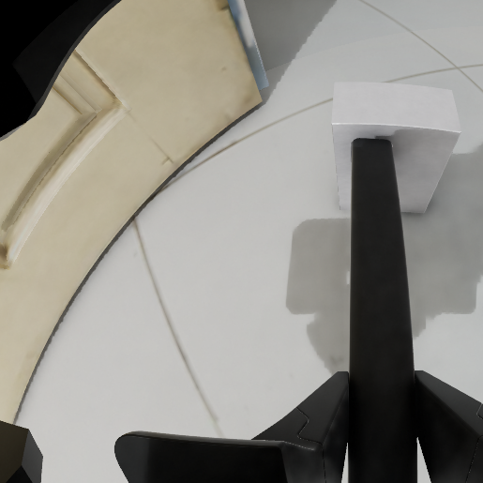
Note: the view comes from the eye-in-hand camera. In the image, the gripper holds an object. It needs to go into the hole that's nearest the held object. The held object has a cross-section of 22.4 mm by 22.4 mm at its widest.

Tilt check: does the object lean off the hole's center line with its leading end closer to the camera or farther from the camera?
Farther

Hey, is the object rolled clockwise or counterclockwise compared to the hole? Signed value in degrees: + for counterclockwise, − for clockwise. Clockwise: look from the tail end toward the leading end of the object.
-2

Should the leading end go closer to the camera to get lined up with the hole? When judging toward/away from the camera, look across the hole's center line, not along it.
No

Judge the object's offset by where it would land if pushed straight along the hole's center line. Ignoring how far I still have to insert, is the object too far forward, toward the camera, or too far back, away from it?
It's too far forward.

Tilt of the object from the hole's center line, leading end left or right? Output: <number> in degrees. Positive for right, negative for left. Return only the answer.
-1

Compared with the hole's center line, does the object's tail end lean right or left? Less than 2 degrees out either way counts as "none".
none

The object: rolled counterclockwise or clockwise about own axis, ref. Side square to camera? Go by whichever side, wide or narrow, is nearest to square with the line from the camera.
Clockwise

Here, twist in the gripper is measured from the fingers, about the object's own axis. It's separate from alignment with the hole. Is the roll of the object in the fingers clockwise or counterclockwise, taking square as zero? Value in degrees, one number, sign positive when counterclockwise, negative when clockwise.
-2

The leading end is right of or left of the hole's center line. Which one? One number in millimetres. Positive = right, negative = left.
0.2

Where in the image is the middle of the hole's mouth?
[370, 153]

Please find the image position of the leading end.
[371, 153]

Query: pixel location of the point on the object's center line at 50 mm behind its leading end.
[374, 210]

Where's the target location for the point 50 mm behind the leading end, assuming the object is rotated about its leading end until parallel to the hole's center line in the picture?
[371, 226]
